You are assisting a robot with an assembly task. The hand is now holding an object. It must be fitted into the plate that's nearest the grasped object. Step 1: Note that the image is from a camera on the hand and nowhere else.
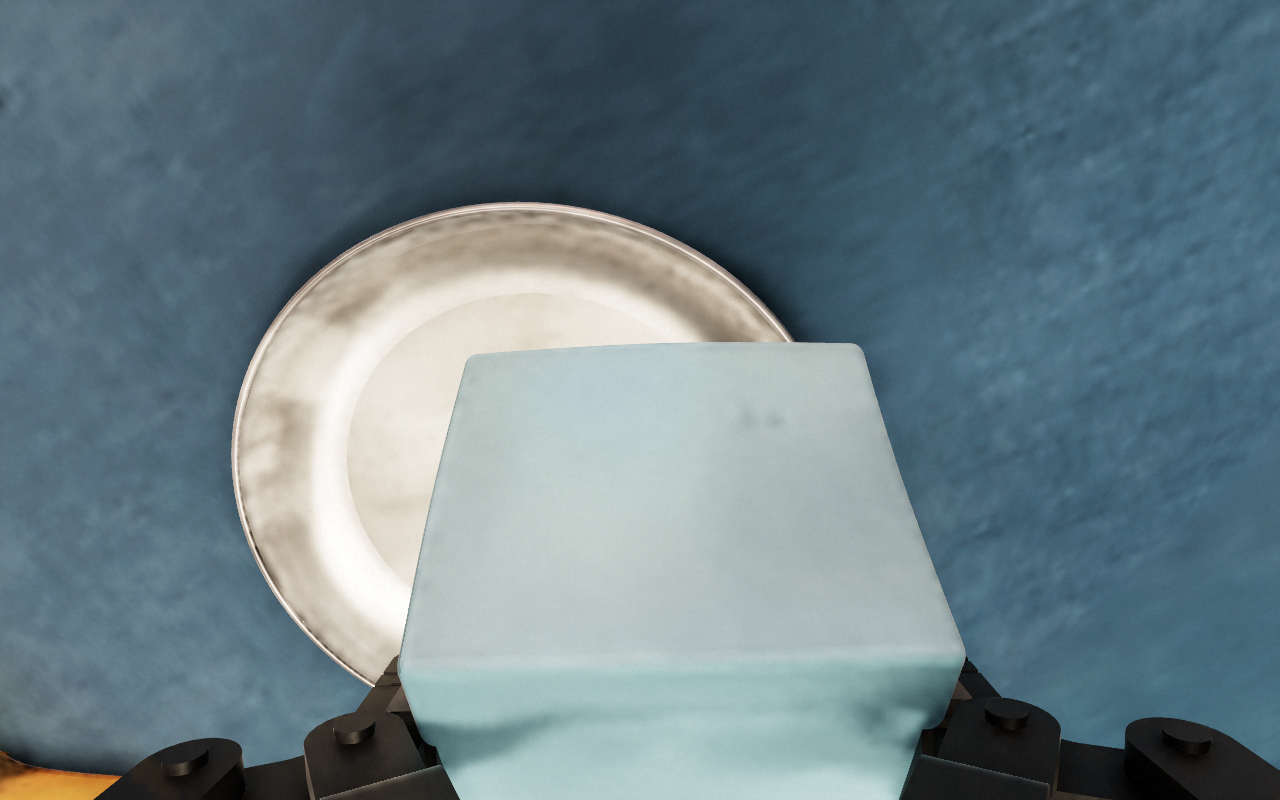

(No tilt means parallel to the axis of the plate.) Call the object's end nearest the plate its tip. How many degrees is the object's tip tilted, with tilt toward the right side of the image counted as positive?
-4°
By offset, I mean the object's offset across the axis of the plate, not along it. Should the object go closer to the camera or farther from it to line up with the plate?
Farther
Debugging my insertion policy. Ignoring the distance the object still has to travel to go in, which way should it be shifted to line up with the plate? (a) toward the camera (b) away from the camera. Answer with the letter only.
b
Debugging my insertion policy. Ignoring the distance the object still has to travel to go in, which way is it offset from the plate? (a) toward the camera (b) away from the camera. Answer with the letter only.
a
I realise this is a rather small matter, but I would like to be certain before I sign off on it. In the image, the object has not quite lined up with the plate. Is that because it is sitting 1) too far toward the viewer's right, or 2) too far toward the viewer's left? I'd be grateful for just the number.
1
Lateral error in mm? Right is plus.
27 mm
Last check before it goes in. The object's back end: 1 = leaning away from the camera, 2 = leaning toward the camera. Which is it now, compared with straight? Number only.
1
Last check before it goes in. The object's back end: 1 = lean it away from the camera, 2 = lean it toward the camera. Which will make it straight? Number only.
2
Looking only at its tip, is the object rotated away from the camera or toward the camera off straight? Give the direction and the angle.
Toward the camera, 15°
